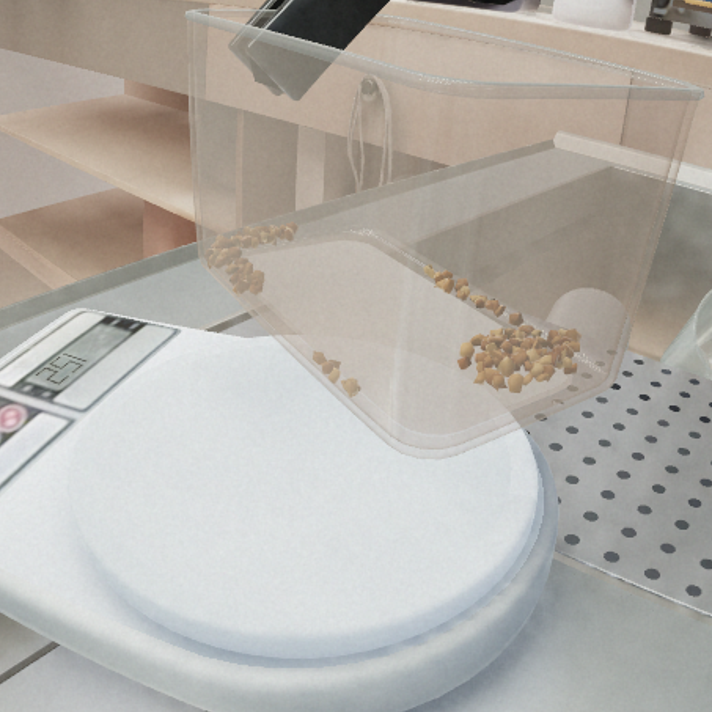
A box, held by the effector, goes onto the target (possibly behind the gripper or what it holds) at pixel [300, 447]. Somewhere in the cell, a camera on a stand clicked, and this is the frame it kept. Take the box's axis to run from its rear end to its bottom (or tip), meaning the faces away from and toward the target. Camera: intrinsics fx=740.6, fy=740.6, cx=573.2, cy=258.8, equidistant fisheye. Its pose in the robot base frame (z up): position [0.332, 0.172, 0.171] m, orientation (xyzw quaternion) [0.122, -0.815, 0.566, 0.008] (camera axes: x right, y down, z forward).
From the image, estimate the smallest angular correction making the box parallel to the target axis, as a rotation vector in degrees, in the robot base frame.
[-1, 1, 0]
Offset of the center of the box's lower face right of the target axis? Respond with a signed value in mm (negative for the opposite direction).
24
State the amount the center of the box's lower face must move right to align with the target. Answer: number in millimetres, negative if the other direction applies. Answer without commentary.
-24
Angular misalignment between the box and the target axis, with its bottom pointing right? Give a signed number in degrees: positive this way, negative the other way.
-1
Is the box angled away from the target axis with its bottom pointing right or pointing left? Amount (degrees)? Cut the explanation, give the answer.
1 degree left
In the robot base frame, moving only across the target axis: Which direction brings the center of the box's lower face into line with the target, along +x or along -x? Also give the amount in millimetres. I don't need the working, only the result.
14 mm +x
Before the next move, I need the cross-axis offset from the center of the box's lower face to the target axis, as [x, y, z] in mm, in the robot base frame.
[14.3, 24.3, 0.0]
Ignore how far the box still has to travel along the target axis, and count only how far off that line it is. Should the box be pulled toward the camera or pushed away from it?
pulled
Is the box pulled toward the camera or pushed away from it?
pushed
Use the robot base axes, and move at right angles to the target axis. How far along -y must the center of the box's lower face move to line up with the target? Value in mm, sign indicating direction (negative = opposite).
-24
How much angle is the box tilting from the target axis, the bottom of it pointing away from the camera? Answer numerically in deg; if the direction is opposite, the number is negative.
0
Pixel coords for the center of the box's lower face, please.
(381, 316)
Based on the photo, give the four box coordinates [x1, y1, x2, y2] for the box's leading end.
[191, 229, 627, 477]
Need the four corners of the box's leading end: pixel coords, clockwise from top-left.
(191, 257), (363, 229), (627, 385), (417, 477)
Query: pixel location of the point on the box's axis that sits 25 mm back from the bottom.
(386, 236)
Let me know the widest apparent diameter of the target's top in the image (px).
470
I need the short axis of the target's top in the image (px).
300
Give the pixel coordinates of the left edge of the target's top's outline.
(76, 436)
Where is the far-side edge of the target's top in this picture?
(309, 333)
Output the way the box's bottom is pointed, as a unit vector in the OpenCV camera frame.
[-0.16, 0.92, 0.35]
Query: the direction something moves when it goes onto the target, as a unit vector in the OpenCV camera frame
[-0.15, 0.92, 0.36]
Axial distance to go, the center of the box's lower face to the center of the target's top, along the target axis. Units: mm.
36 mm
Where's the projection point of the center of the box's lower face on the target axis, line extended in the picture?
(297, 340)
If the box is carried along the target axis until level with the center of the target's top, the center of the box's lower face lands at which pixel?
(377, 418)
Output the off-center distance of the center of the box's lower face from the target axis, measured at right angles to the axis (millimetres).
28
